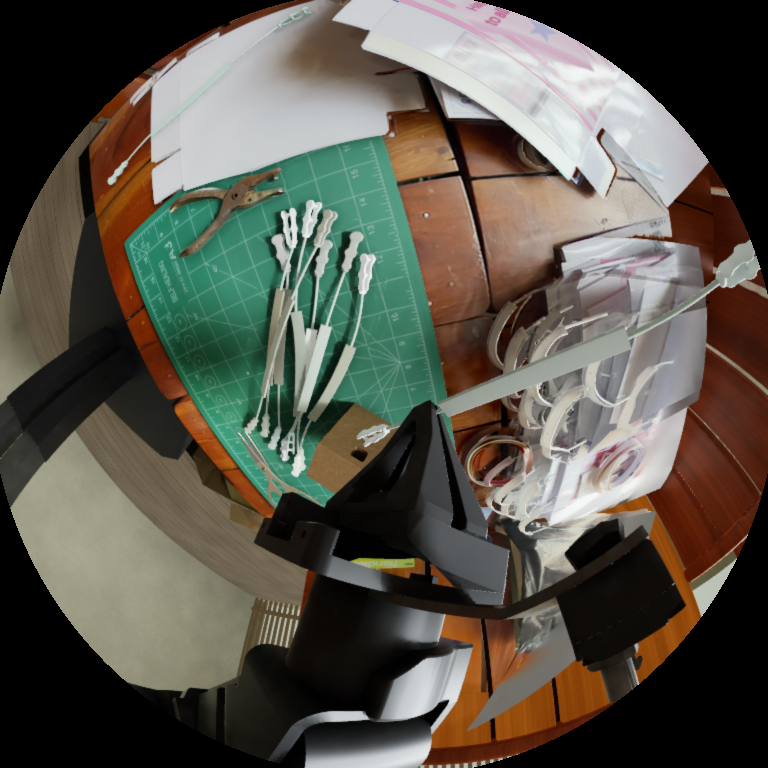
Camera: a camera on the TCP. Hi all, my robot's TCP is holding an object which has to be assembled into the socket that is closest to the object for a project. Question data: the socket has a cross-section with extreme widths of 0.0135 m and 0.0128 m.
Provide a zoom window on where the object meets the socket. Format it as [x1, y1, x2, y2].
[310, 380, 420, 490]
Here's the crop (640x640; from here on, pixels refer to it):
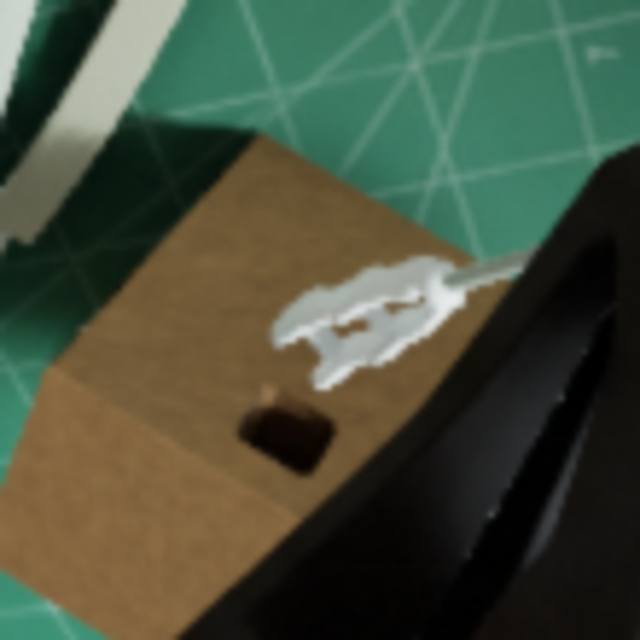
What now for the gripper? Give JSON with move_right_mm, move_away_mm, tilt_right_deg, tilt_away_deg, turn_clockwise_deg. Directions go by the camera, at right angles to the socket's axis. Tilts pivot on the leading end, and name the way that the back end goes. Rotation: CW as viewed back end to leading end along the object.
{"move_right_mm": 3.5, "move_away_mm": 8.6, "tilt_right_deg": -21, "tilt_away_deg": 23, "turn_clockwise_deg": -4}
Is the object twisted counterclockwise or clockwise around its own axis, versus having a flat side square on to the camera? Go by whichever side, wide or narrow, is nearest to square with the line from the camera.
Counterclockwise
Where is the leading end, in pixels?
(305, 343)
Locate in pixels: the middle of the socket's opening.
(287, 430)
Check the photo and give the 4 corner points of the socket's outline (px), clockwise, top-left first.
(267, 380), (342, 425), (309, 481), (230, 434)
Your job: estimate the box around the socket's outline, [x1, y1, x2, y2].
[230, 380, 342, 481]
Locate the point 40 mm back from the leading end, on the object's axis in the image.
(488, 273)
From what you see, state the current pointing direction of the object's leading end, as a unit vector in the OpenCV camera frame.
[-0.56, 0.35, 0.75]
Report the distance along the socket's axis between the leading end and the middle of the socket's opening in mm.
24 mm
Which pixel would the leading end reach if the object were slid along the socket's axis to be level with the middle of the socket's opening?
(245, 455)
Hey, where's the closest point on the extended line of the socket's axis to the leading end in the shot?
(349, 319)
